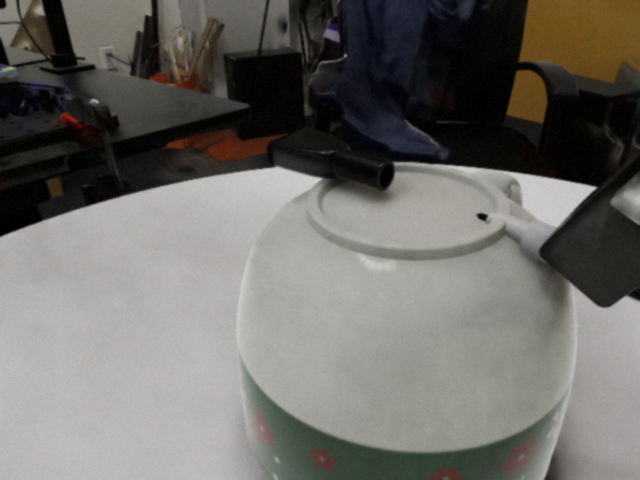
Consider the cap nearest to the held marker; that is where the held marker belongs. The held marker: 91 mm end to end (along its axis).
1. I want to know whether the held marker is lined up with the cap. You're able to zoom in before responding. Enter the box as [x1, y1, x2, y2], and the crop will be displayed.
[350, 90, 590, 330]
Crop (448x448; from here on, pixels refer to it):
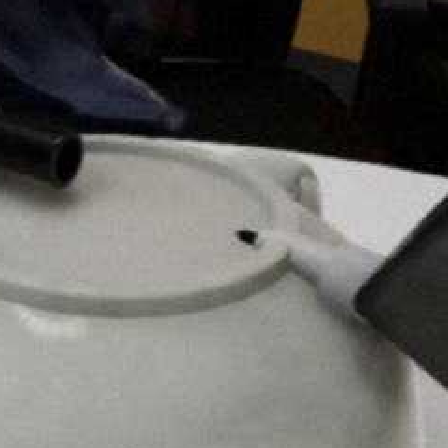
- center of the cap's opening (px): (67, 160)
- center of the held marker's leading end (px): (234, 231)
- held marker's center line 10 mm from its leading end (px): (294, 256)
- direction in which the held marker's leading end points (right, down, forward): [-0.75, -0.40, 0.53]
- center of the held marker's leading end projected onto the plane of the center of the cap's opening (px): (84, 185)
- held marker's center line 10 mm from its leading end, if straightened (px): (295, 250)

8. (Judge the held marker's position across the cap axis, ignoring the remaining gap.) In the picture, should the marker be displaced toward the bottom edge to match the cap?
No

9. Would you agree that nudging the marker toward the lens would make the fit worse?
No

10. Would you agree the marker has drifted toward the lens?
No

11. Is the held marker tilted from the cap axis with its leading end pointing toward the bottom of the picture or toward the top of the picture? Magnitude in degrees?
5° up
